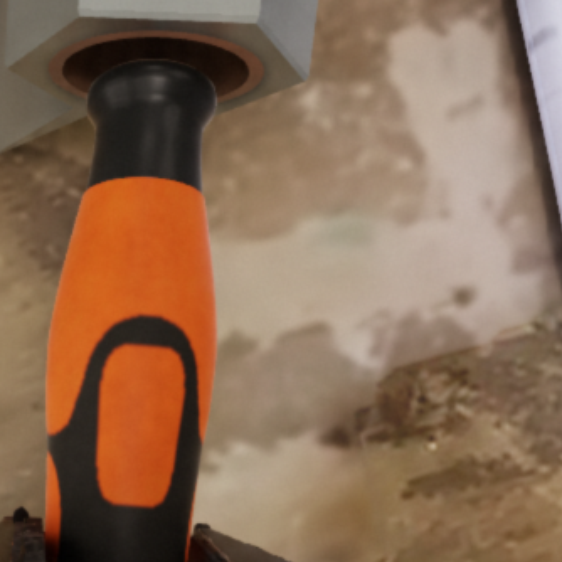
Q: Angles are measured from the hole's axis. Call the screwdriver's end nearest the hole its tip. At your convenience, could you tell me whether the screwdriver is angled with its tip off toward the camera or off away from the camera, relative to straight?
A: Away

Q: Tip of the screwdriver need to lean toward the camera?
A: Yes
